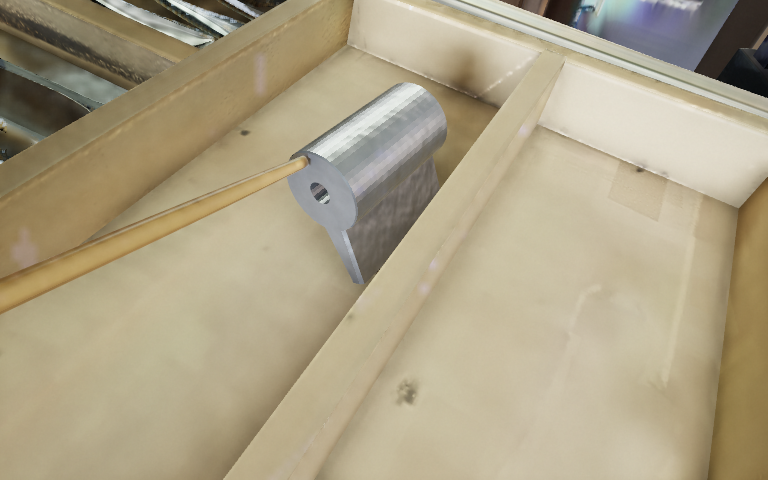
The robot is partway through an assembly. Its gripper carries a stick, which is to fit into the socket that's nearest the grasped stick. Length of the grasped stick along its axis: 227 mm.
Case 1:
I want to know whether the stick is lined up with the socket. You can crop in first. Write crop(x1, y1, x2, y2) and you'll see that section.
crop(230, 70, 410, 250)
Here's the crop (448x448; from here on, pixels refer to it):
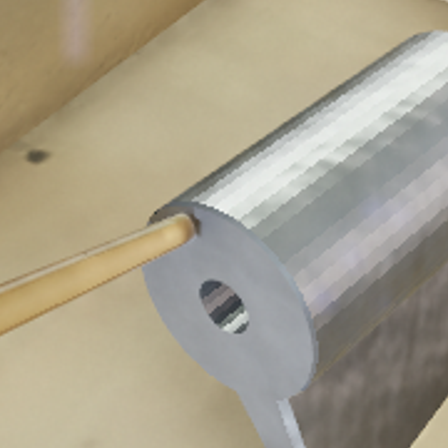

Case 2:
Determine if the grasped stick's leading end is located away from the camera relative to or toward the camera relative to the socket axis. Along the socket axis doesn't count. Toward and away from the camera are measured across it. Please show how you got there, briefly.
Leading end at (186, 227), socket at (223, 307)
Gap along the axis ≈ 0.9 mm
Pushed straight in, it lands at (192, 223)
Its miss has a component of 25.2 px toward the camera
Scale that way ≈ 5.09 px/mm
Offset = 25.2 / 5.09 = 5.0 mm
Answer: Toward
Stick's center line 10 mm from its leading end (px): (110, 261)
